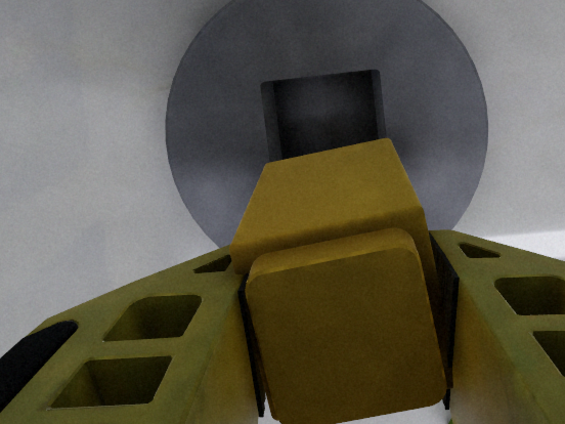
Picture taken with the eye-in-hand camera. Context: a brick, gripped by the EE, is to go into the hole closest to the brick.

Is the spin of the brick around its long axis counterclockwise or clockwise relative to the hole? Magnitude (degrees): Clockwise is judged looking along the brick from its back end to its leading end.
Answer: counterclockwise, 6°

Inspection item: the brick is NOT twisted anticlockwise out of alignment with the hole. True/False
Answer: False

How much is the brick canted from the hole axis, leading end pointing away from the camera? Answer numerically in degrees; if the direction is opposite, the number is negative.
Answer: -1

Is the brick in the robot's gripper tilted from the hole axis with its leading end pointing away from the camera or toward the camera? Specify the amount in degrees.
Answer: toward, 1°

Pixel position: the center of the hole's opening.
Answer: (326,134)

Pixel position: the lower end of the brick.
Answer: (340,211)

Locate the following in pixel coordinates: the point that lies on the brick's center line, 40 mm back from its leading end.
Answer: (345,324)

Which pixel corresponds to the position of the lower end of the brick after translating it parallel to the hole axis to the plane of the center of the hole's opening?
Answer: (338,187)

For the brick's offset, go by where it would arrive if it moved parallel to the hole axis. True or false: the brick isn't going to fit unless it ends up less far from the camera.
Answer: True

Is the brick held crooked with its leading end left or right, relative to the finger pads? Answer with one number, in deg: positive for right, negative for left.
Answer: 1

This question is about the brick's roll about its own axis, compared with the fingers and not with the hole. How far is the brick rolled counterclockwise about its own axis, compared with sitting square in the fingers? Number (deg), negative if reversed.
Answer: 10
